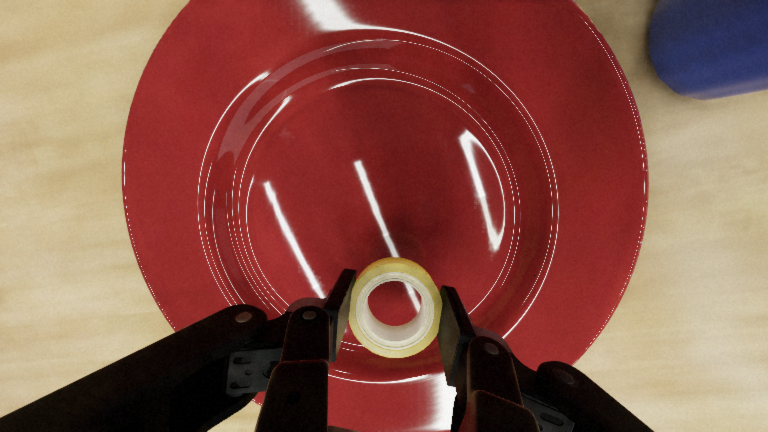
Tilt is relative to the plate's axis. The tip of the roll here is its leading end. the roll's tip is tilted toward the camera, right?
no

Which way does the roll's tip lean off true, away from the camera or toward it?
Away

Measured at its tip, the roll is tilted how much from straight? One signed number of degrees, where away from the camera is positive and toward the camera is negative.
+11°

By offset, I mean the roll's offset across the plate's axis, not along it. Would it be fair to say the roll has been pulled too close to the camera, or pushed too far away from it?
pushed

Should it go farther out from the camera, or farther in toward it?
Farther in toward the camera, 29.7 mm.

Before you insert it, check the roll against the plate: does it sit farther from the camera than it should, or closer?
Farther

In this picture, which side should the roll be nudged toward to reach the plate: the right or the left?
It should be nudged toward the left.

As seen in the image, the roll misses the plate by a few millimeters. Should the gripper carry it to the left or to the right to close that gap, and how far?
To the left, 19.2 mm

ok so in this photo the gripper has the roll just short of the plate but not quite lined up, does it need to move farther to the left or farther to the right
farther to the left
